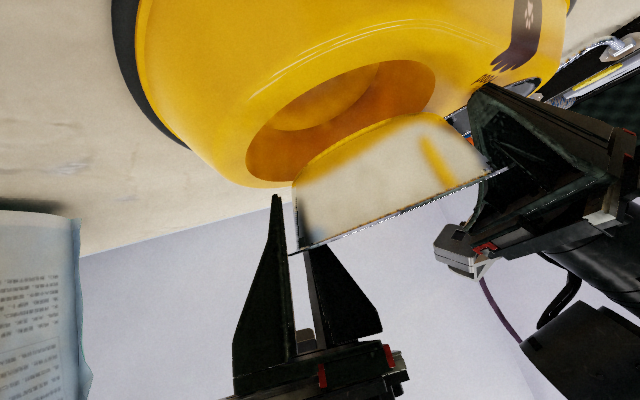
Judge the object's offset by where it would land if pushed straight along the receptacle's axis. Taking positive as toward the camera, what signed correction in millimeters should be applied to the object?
+4 mm
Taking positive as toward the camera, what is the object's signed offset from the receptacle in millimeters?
-4 mm
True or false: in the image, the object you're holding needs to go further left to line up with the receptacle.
True
